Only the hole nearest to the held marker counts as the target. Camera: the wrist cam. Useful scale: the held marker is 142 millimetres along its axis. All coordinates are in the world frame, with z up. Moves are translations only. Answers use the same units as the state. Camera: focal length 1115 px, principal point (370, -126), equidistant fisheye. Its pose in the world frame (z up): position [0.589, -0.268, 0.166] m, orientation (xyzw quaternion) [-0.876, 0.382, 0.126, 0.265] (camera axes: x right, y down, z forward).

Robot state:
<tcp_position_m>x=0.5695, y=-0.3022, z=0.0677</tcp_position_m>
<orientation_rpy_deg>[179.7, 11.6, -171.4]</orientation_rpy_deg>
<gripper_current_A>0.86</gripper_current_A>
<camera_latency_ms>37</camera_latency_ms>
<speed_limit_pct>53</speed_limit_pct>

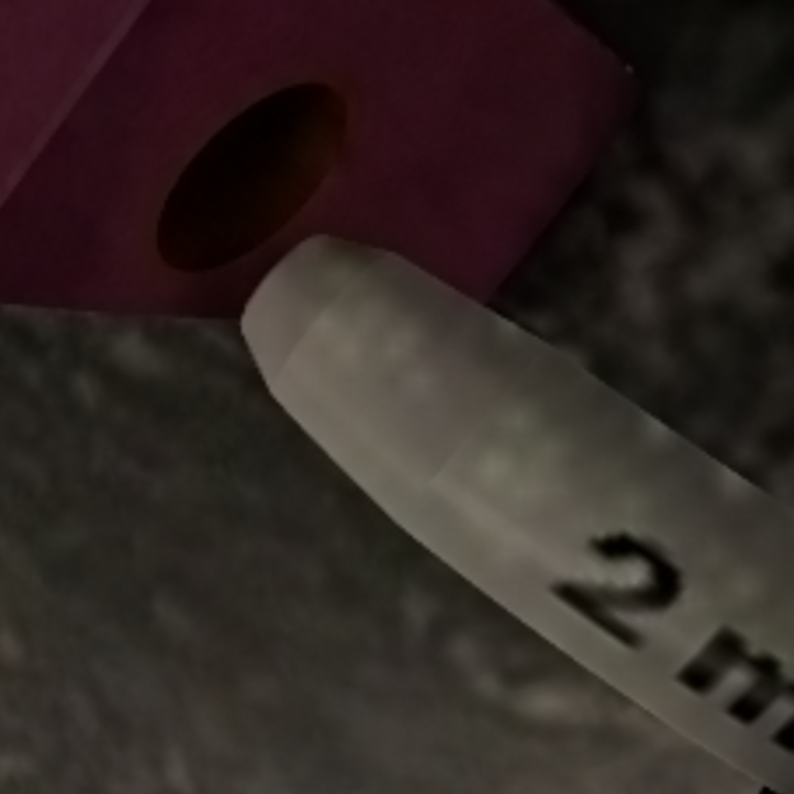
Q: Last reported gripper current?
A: 0.86 A

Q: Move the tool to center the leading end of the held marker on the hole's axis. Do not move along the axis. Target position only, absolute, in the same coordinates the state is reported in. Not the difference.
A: x=0.5736, y=-0.3017, z=0.0656

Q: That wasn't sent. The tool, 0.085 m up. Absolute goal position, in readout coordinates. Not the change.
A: x=0.5695, y=-0.3022, z=0.1527
